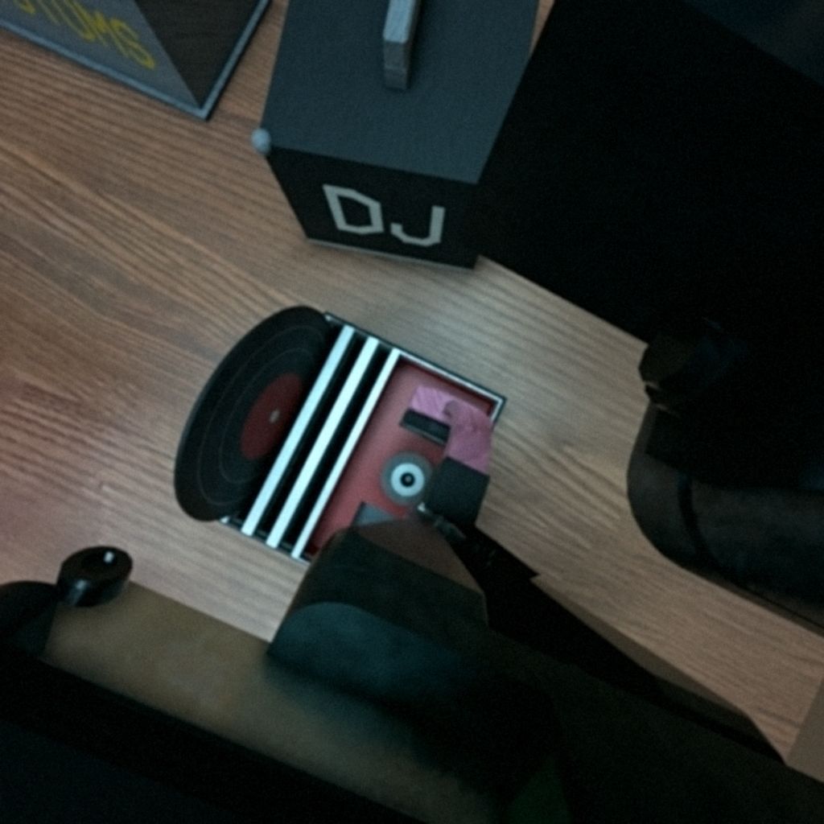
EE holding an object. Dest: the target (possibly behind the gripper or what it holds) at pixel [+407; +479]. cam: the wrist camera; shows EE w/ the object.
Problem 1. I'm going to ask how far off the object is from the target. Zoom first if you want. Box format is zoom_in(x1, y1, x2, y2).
zoom_in(270, 370, 560, 660)
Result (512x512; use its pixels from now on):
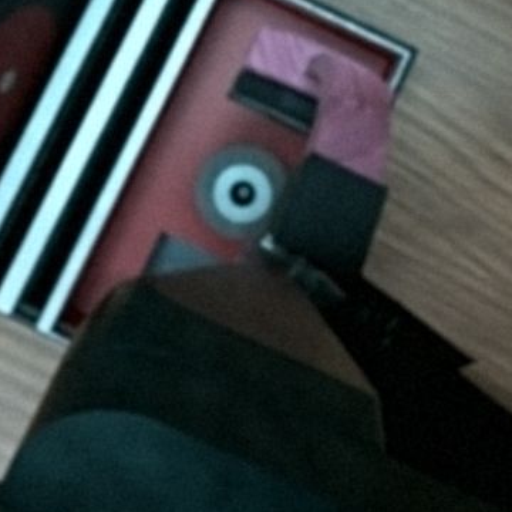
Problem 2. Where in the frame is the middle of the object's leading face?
[242, 206]
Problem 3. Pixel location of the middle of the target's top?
[242, 193]
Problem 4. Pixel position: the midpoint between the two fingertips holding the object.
[286, 293]
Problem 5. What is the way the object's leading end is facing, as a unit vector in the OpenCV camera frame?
[-0.09, 0.04, 1.00]
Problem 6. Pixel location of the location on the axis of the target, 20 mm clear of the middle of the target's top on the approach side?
[242, 200]
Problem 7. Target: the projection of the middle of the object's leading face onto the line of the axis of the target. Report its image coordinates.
[242, 206]
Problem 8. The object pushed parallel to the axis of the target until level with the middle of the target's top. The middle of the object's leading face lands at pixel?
[242, 193]
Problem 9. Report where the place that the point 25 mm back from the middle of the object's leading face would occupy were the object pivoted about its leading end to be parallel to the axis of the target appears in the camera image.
[241, 218]
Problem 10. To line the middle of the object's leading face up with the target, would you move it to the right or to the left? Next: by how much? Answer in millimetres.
left, 0.1 mm
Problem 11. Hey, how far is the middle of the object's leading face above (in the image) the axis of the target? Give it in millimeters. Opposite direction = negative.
0.2
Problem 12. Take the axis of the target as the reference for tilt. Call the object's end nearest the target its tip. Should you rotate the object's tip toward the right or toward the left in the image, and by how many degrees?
Toward the right, 5°
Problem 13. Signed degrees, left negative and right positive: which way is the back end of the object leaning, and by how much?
+5°
